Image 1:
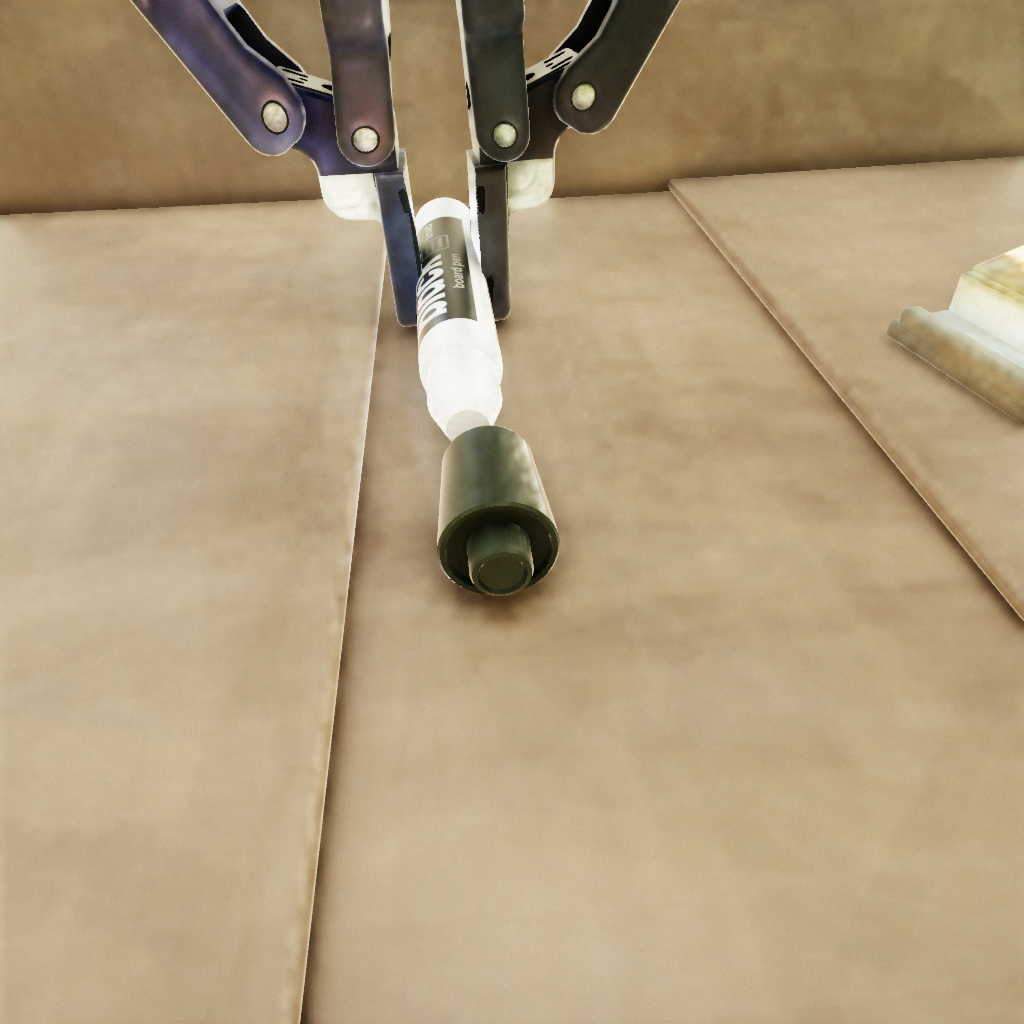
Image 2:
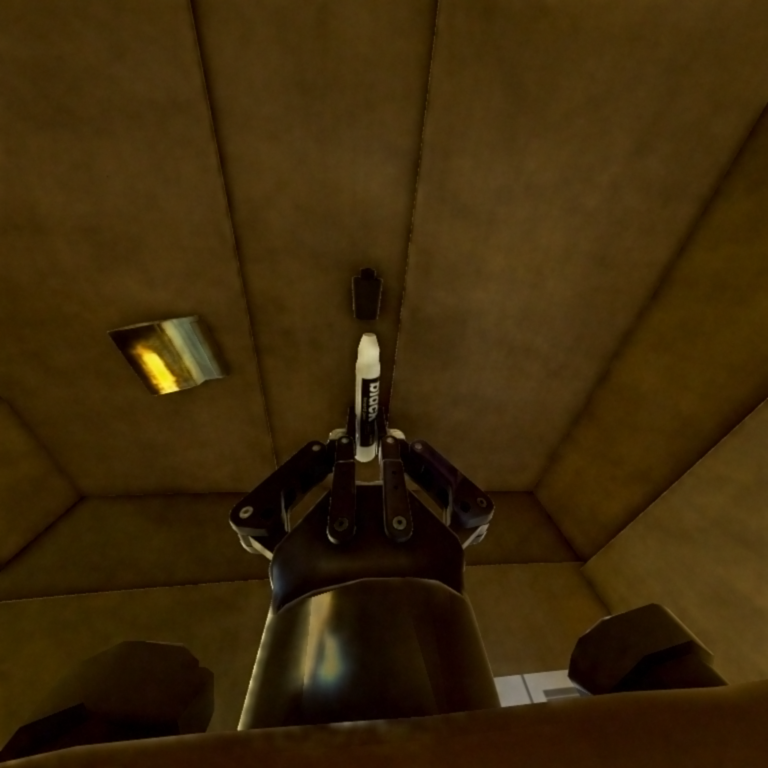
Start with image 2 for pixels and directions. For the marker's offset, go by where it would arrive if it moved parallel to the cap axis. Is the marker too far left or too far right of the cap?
right
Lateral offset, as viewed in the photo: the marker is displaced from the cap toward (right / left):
Right
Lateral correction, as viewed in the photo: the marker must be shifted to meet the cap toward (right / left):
Left
